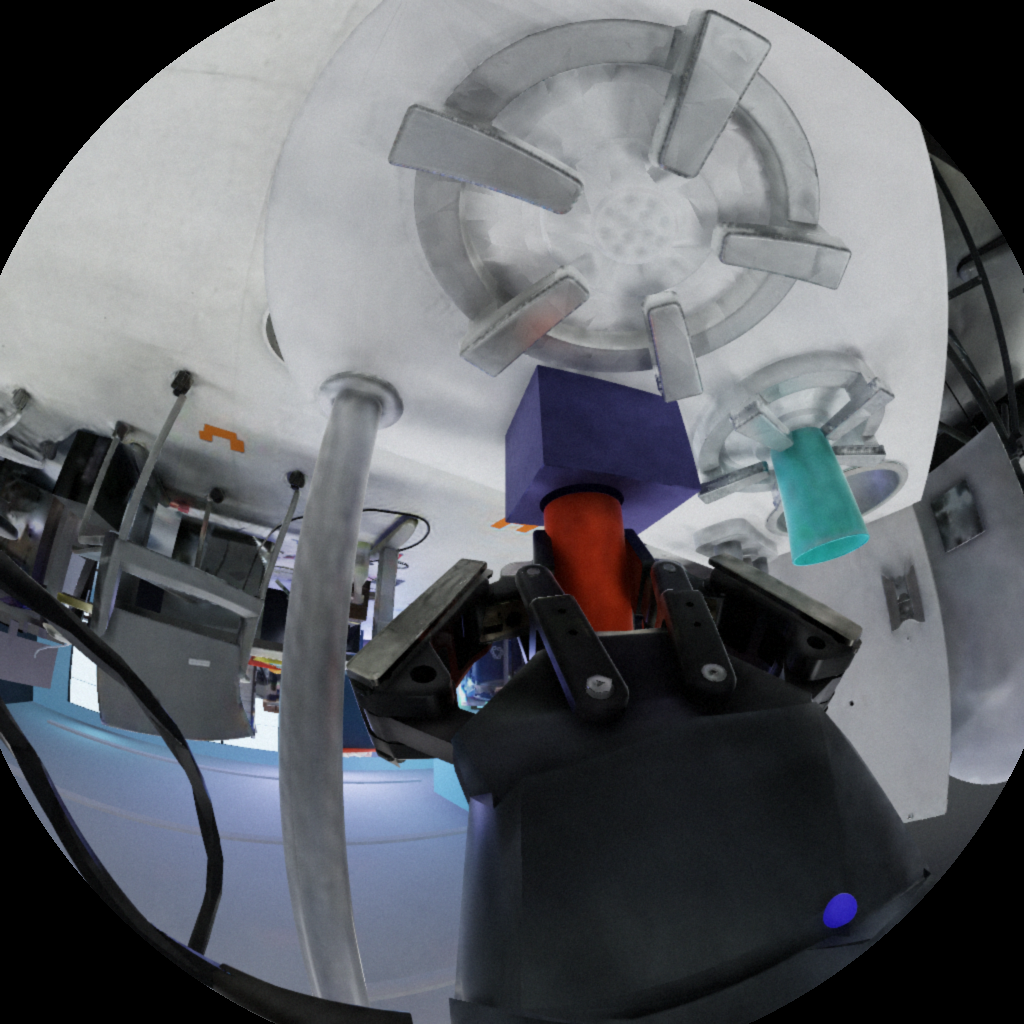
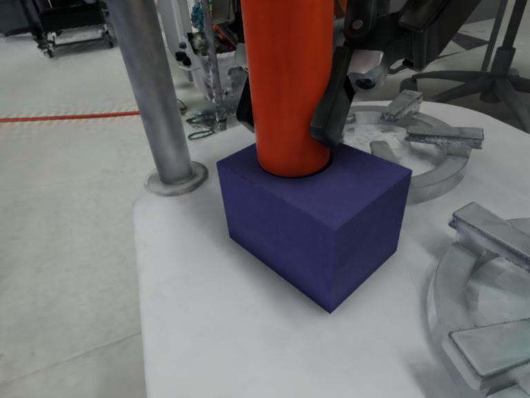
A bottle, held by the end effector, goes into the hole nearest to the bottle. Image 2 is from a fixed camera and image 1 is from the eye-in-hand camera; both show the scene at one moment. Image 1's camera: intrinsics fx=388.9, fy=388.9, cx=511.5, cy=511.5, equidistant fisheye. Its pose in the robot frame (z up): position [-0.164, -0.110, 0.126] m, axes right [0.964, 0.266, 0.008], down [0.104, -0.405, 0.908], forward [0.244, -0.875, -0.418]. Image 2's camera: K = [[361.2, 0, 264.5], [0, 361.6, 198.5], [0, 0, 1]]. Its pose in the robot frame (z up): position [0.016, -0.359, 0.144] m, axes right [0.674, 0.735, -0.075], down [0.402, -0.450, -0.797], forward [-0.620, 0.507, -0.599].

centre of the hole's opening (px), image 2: (295,157)
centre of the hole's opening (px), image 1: (582,504)
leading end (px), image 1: (582,508)
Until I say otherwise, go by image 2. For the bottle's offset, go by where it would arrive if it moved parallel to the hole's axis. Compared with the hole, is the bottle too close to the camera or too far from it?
Too close
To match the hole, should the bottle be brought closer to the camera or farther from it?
Farther
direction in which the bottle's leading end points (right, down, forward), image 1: [0.00, -0.91, 0.41]
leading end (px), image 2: (293,158)
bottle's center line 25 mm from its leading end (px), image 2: (291,110)
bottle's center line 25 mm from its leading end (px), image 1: (586,562)
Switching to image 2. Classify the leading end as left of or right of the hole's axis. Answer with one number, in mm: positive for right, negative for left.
-0.9
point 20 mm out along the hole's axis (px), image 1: (585,546)
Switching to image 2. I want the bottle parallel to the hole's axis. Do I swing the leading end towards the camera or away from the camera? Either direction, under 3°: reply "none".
none
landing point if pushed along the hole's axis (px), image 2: (293,160)
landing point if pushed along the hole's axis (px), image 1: (582,506)
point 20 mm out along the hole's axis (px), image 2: (294,119)
